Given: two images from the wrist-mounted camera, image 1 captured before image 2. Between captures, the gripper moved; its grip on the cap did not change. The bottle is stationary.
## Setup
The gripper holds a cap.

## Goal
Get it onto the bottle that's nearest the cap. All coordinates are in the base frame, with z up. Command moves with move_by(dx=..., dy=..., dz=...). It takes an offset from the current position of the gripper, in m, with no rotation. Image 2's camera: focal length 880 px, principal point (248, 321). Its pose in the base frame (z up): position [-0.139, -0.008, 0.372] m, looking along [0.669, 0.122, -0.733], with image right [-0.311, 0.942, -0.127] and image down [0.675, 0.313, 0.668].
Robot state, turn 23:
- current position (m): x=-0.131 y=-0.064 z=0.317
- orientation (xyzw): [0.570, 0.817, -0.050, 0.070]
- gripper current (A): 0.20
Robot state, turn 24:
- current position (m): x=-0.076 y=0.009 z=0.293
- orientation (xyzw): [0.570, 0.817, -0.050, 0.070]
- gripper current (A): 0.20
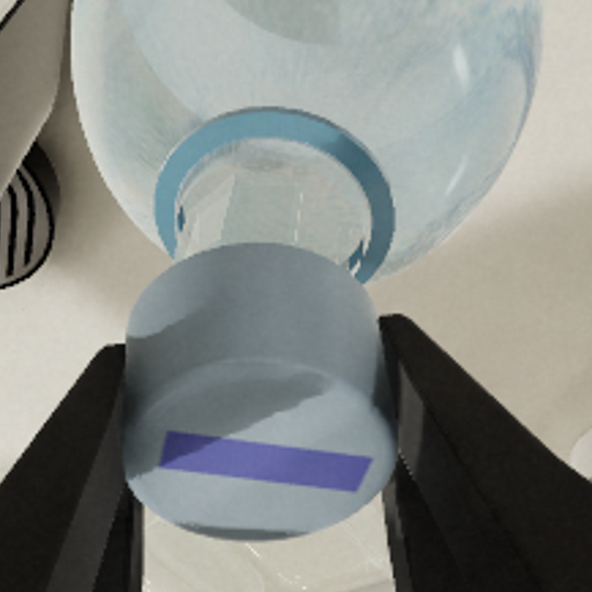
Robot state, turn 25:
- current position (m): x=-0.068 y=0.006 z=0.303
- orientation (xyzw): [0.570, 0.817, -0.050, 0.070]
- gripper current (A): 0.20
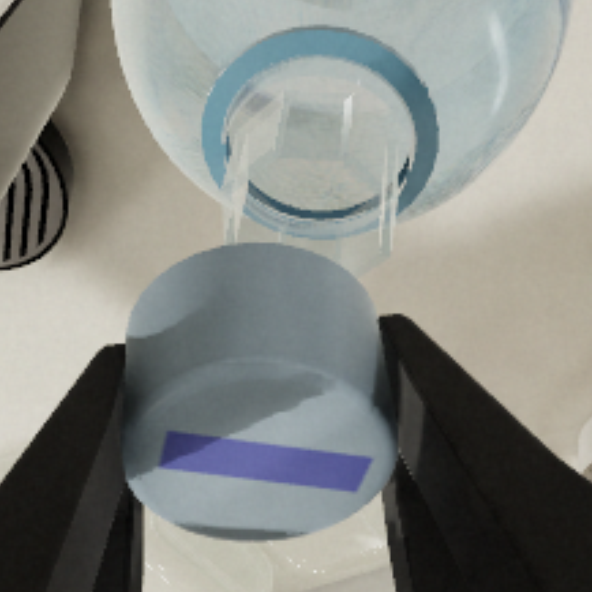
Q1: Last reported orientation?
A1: [0.570, 0.817, -0.050, 0.070]

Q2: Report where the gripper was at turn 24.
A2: x=-0.076 y=0.009 z=0.293

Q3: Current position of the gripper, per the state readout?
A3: x=-0.068 y=0.006 z=0.303
